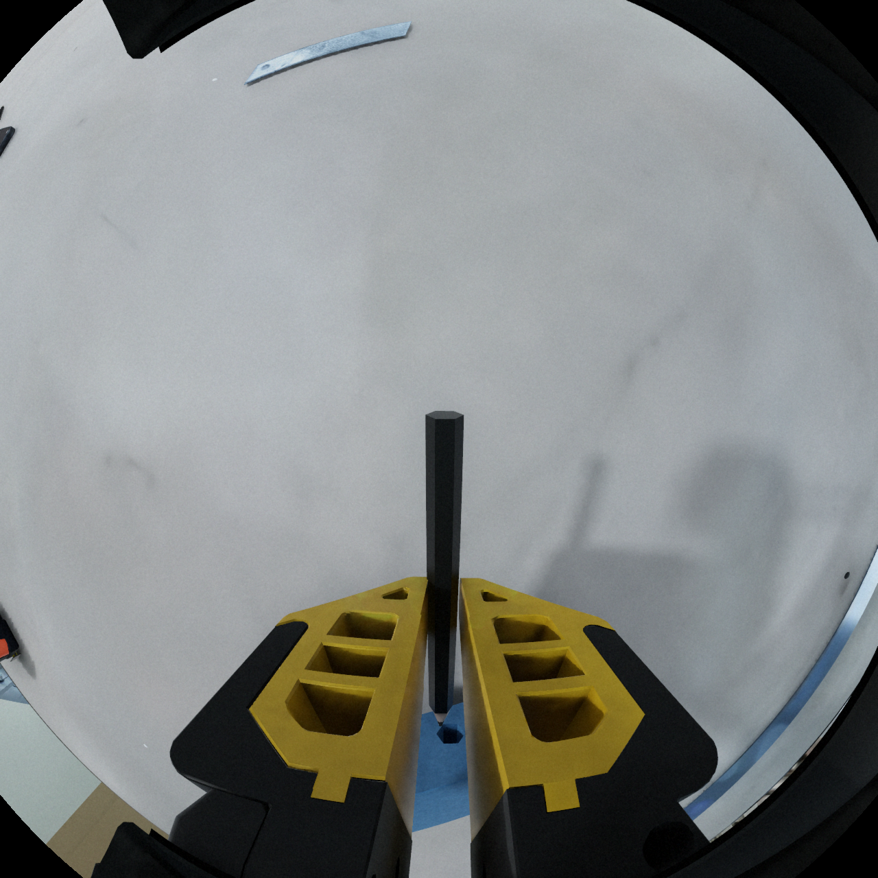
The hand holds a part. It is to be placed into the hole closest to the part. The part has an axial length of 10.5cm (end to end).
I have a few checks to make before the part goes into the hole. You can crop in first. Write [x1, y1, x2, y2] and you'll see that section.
[380, 670, 490, 780]
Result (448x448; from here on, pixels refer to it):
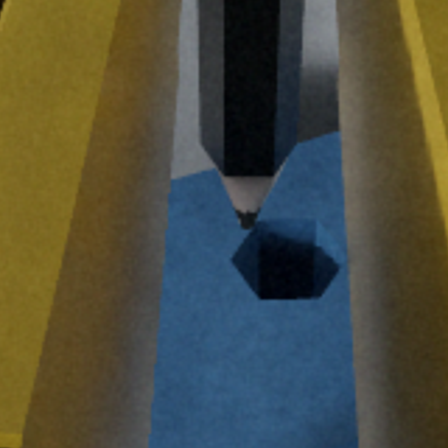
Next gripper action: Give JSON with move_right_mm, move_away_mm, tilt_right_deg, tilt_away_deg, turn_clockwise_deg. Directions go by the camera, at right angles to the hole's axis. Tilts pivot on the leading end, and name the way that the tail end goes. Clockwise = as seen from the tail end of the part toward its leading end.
{"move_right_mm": 3.6, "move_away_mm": 2.3, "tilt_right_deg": -1, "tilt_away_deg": 0, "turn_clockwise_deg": 0}
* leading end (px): (247, 224)
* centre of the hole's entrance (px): (288, 258)
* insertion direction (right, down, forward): [0.00, 0.96, 0.29]
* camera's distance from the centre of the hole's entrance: 15.3 cm
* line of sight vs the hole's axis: 30 degrees
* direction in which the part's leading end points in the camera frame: [-0.01, 0.95, 0.30]
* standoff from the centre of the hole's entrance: 10 mm
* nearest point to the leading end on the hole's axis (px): (290, 203)
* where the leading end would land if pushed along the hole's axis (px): (247, 279)
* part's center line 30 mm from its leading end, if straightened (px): (246, 16)
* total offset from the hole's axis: 4 mm
